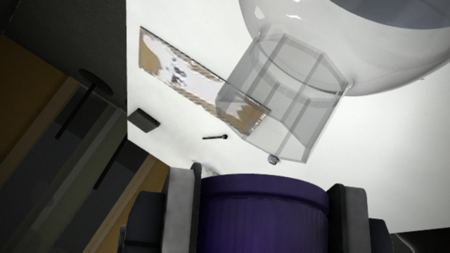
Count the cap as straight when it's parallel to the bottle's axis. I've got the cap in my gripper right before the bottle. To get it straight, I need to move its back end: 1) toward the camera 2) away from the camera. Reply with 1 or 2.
2
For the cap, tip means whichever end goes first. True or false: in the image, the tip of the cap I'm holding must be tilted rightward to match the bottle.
True
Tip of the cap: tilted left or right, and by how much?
Left by 27°
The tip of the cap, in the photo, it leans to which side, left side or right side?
left
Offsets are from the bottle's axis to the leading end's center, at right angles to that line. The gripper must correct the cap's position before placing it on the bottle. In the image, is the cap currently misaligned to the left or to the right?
To the right
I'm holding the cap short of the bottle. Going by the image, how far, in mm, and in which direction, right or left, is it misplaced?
6.5 mm, right
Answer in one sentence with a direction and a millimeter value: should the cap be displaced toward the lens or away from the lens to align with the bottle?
It should be displaced 1.1 mm away from the lens.
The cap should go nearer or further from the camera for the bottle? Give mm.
Further, 1.1 mm.
